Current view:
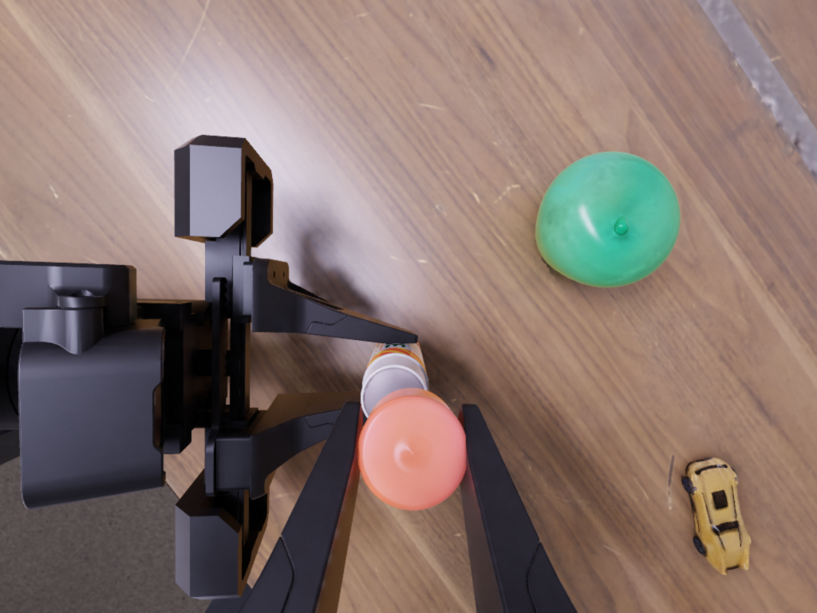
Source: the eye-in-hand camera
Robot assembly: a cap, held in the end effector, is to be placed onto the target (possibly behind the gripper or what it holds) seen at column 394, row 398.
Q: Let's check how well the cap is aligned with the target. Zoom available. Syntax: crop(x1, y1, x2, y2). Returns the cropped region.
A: crop(320, 330, 510, 520)
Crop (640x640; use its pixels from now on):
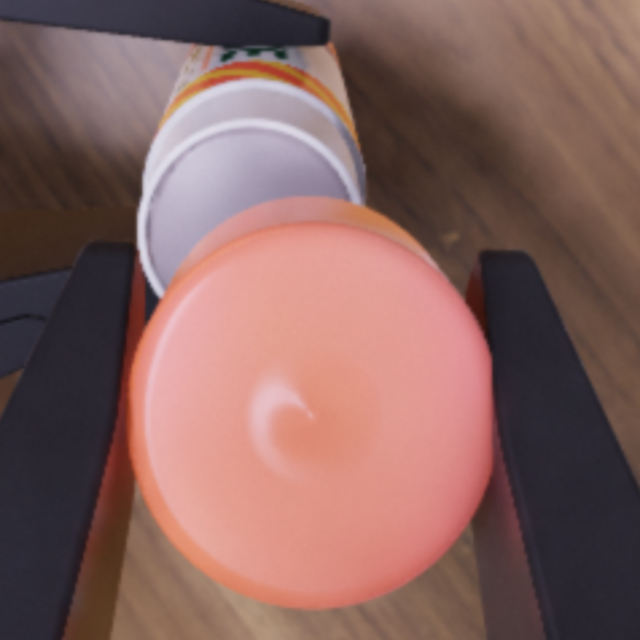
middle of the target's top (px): x=251, y=232
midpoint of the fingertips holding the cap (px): x=279, y=265
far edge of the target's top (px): x=251, y=345
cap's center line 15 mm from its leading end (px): x=311, y=387
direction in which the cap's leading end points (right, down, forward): [-0.01, 0.12, 0.99]
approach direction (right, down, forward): [-0.02, -0.07, 1.00]
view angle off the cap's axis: 10°
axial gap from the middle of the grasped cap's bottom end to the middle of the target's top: 27.3 mm
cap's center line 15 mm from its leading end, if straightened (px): x=312, y=425
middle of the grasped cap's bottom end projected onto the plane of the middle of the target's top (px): x=302, y=257
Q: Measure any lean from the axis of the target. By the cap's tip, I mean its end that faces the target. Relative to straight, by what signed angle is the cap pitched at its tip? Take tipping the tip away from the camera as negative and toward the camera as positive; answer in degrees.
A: -11°
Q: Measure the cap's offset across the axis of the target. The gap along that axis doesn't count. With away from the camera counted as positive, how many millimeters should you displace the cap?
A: -2.8 mm
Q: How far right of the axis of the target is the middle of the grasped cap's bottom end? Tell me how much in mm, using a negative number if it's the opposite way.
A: 5.5
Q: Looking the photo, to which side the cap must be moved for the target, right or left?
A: Left
